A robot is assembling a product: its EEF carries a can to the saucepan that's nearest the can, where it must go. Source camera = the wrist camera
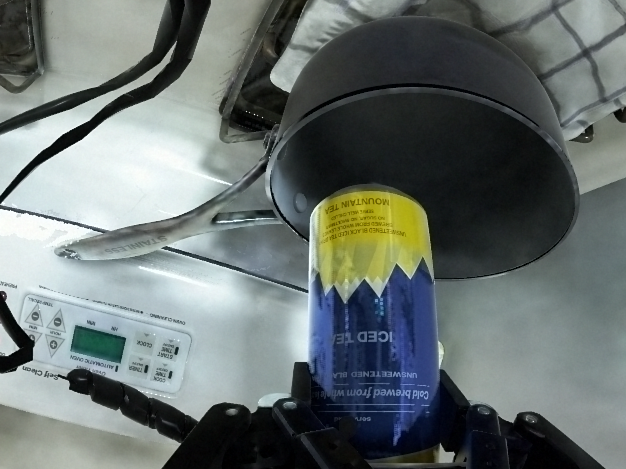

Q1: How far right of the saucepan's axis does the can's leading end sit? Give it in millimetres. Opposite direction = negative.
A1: -28.5
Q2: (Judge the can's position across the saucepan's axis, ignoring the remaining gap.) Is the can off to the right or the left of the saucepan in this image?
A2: The left
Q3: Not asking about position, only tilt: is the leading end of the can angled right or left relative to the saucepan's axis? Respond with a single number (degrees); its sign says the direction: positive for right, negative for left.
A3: -8
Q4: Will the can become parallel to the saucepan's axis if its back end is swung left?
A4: yes
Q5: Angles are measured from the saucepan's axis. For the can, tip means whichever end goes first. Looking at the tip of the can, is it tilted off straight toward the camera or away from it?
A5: Toward
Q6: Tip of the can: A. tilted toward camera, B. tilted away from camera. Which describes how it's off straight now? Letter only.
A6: A
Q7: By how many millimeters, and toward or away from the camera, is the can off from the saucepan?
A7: 8.4 mm toward the camera.
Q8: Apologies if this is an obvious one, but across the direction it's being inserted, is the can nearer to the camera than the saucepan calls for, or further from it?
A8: nearer
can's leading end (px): [367, 210]
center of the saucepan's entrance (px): [423, 213]
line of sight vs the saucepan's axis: 54 deg
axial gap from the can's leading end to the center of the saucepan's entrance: 8.0 mm
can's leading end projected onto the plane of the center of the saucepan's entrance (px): [369, 198]
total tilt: 8 deg
